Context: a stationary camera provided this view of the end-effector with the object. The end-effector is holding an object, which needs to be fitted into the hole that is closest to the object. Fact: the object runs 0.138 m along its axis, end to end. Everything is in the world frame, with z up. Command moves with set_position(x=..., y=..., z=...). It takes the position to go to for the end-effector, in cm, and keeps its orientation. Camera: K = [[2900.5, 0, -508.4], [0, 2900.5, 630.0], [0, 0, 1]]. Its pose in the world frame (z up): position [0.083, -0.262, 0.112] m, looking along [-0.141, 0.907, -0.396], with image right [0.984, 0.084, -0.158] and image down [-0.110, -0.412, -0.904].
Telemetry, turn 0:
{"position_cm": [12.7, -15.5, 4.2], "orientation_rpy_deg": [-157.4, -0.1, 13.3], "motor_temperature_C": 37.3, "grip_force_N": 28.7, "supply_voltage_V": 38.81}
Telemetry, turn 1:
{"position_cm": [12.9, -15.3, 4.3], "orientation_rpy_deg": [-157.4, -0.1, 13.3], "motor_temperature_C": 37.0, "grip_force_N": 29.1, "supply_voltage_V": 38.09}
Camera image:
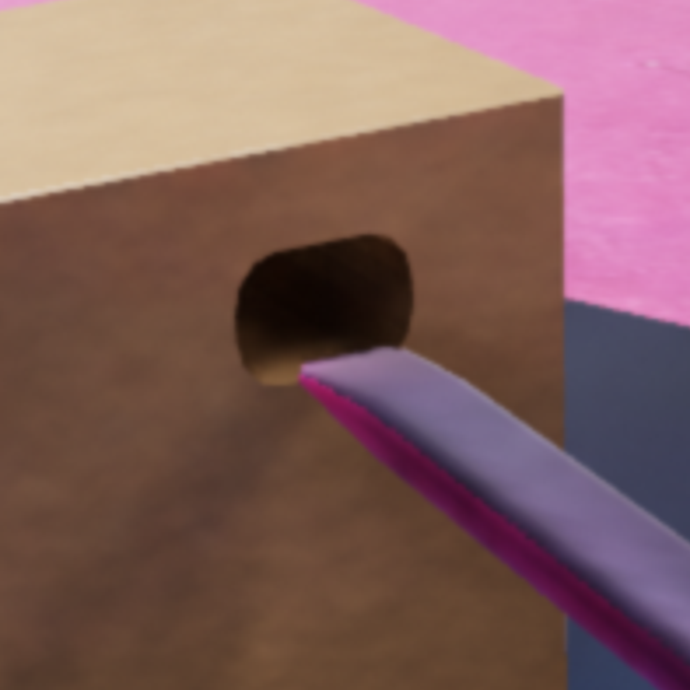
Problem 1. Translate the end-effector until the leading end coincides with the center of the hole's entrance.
set_position(x=12.9, y=-14.8, z=4.5)
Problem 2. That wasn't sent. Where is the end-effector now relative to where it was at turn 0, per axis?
[0.2, 0.2, 0.1]
